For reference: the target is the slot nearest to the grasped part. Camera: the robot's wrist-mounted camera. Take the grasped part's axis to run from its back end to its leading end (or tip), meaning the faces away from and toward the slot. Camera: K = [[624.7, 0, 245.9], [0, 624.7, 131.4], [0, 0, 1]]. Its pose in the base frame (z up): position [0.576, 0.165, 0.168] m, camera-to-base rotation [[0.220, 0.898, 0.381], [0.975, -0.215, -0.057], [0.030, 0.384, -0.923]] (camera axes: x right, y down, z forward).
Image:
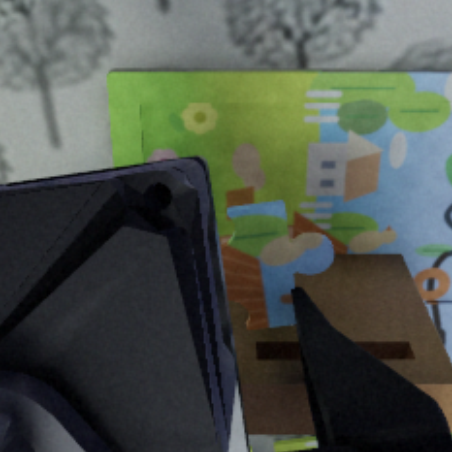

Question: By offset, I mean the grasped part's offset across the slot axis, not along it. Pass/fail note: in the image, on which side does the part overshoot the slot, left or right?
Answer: Left

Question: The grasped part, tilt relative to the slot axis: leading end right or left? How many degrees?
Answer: 8° right

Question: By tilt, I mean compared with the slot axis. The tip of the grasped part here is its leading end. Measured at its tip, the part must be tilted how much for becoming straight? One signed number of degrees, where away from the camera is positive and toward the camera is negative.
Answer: -3°

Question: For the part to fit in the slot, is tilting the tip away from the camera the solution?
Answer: No

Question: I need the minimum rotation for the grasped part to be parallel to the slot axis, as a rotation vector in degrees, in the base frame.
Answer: [-1, -2, -8]

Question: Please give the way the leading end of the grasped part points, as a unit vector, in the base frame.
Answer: [0.99, -0.11, -0.04]

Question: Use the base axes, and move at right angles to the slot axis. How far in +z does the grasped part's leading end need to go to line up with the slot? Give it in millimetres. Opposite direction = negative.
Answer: 1

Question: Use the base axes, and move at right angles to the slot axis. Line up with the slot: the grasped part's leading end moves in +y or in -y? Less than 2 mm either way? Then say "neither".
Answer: +y

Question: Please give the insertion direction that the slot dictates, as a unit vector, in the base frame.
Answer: [0.97, -0.25, 0.00]

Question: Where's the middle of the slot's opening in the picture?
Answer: (334, 350)

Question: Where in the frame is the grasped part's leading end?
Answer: (229, 330)

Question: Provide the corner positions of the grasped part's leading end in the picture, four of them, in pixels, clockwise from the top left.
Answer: (160, 336), (298, 320), (299, 325), (159, 341)

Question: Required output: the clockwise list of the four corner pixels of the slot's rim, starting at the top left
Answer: (255, 341), (408, 341), (415, 359), (257, 360)

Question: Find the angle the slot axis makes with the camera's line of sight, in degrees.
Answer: 49

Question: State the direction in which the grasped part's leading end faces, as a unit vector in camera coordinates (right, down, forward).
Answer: [0.11, 0.90, 0.42]

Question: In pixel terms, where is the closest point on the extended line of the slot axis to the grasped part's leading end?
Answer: (336, 334)

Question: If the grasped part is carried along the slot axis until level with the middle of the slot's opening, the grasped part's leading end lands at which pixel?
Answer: (229, 347)
